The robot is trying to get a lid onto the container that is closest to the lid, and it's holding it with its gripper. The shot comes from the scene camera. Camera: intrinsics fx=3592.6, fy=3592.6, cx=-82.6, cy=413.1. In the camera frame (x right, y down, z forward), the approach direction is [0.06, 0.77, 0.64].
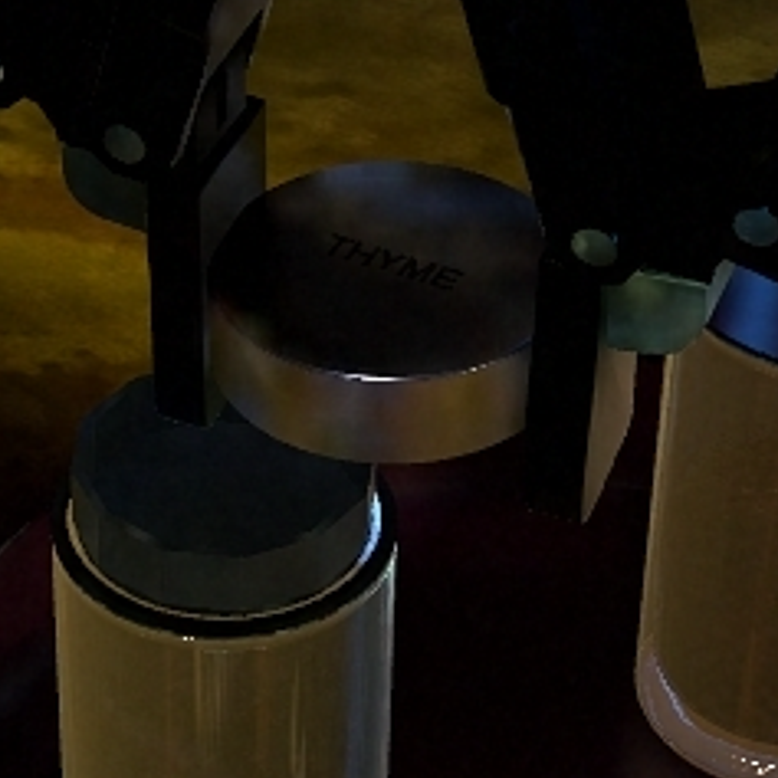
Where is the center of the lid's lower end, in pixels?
(391, 348)

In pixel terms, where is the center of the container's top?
(222, 455)

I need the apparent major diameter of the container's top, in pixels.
302 px

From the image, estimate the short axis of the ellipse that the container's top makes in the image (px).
195 px

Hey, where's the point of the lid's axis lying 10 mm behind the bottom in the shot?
(391, 281)

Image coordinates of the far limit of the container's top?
(227, 358)

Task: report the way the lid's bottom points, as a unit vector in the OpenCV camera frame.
[0.08, 0.77, 0.63]

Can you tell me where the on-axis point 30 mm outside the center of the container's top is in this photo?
(222, 260)

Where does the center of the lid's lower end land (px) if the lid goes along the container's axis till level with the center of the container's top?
(387, 448)

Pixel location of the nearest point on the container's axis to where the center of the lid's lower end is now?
(222, 355)

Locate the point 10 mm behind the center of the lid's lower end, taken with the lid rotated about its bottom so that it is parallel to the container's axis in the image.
(393, 282)

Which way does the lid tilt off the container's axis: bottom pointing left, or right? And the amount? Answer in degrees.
Right, 1.5 degrees

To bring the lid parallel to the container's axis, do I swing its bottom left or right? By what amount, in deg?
Left, 1.5 degrees

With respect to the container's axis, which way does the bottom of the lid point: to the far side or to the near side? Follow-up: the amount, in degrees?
Near side, 0.2 degrees

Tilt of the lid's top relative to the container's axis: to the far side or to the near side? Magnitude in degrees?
Far side, 0.2 degrees

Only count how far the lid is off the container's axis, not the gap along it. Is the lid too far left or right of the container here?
right
